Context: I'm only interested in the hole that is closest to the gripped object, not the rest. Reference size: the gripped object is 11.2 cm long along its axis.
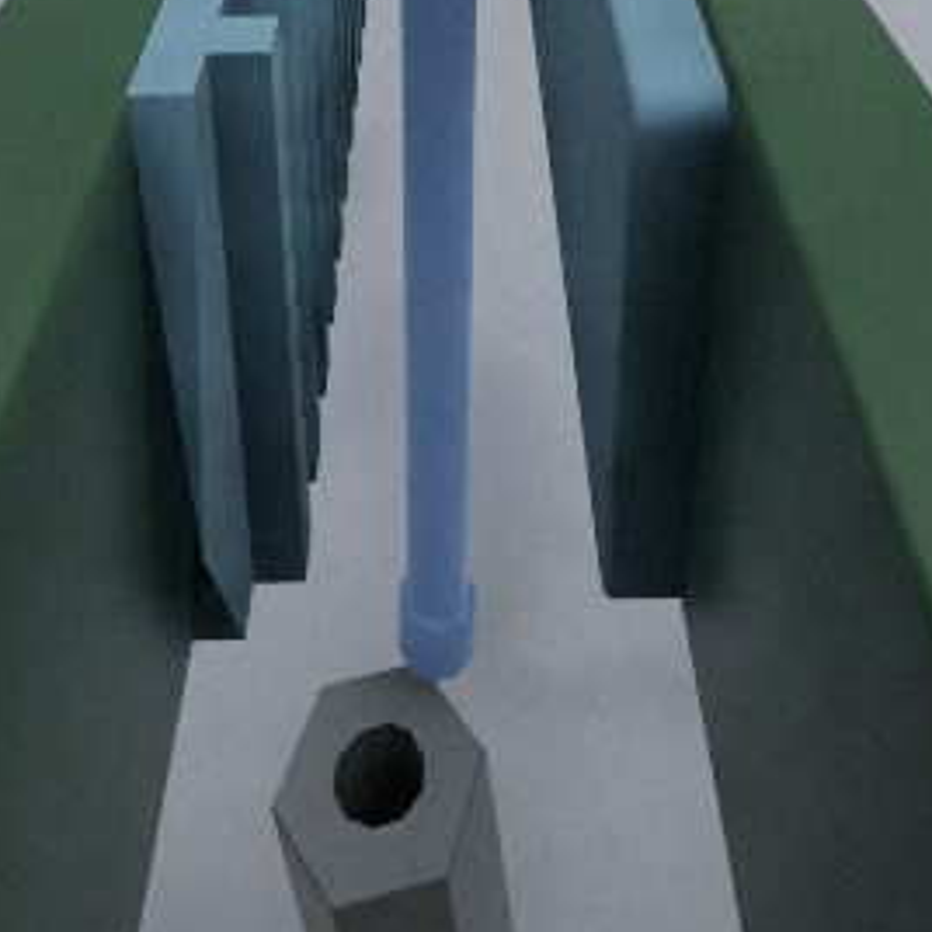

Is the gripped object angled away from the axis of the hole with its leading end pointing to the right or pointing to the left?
left
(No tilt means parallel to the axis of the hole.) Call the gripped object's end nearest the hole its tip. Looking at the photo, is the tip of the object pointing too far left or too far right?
It's pointing too far left.
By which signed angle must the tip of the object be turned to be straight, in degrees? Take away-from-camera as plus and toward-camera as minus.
-2°
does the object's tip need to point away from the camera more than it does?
no
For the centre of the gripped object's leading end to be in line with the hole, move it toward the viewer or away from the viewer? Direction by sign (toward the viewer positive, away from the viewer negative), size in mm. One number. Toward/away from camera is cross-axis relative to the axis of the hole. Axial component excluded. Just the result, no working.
+8.0
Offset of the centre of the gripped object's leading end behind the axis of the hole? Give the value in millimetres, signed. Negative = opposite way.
+8.0
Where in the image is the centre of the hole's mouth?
(379, 775)
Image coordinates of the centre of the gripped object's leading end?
(437, 646)
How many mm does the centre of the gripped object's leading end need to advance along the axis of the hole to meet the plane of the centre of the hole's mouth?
0.9 mm
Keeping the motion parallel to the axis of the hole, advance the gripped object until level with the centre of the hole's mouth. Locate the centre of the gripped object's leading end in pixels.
(438, 652)
